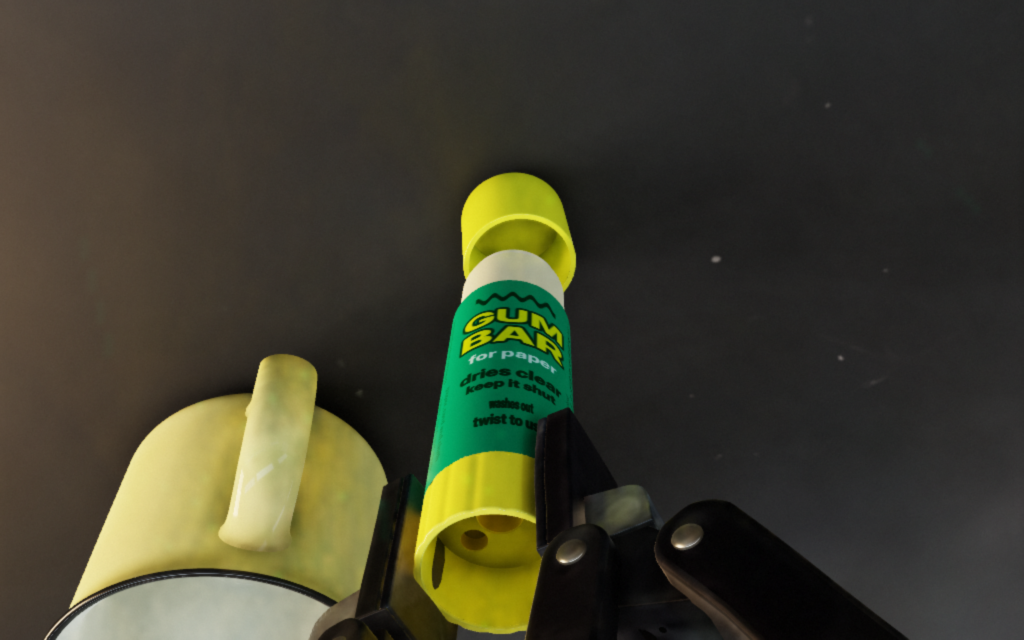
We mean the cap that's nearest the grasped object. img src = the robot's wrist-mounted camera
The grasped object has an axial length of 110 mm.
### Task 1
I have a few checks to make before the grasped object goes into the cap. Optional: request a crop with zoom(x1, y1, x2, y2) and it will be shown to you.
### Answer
zoom(320, 60, 740, 480)
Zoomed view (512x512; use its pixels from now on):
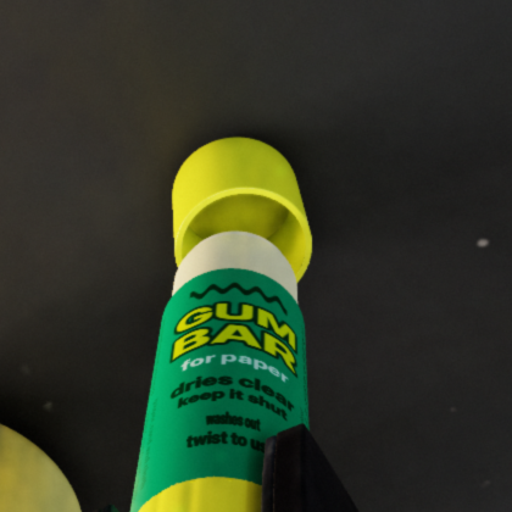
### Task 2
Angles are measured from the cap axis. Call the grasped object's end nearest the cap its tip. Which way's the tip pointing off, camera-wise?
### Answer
Away from the camera.
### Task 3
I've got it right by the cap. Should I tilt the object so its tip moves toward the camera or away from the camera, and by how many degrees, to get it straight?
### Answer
Tip toward the camera, 4°
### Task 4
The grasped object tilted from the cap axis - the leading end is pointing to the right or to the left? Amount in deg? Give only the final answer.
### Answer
5° right
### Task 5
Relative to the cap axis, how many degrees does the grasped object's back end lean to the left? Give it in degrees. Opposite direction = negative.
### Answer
+5
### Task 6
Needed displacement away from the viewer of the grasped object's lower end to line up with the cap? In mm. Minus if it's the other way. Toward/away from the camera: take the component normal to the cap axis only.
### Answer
-5
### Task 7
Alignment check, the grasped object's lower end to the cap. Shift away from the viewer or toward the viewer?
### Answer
toward
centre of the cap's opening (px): [243, 249]
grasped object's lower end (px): [236, 280]
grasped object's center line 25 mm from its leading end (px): [232, 336]
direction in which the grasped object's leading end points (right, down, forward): [0.03, -0.48, 0.88]
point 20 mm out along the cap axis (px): [250, 296]
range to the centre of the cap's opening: 27.8 cm
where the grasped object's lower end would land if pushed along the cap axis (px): [234, 272]
